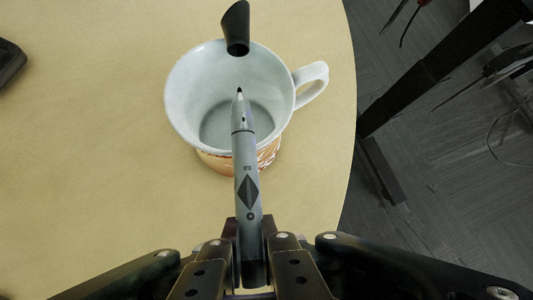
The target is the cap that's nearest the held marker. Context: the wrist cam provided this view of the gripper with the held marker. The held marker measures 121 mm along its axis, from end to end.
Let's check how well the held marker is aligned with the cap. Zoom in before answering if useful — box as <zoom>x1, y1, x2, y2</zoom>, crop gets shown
<zoom>180, 40, 300, 160</zoom>
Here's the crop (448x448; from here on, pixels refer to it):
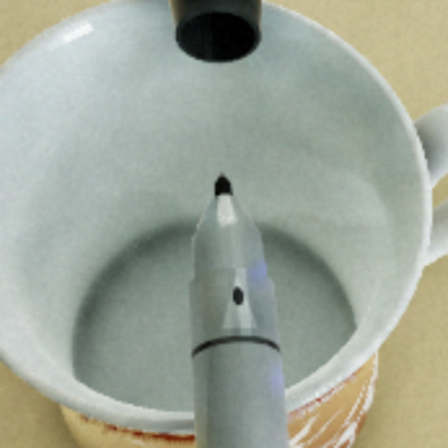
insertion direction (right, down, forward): [-0.05, -0.96, 0.26]

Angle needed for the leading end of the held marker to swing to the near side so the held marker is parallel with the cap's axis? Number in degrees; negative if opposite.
5

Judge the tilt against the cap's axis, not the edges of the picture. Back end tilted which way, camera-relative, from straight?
Toward the camera.
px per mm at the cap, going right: 5.4
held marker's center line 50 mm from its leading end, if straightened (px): (226, 438)

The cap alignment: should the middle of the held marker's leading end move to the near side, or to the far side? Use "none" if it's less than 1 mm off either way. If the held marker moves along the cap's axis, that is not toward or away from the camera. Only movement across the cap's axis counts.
near side

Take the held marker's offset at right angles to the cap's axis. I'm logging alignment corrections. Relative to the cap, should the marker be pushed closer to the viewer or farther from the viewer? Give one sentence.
It should be pushed closer to the viewer.
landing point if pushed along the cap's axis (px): (219, 46)
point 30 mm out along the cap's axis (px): (221, 181)
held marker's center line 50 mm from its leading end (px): (241, 430)
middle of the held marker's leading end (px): (221, 171)

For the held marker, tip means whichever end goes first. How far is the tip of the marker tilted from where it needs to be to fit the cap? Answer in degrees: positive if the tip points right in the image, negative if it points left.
-3°
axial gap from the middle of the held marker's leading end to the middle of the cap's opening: 26.5 mm
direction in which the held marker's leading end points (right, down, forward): [-0.10, -0.94, 0.34]
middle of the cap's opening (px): (218, 37)
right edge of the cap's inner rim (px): (255, 38)
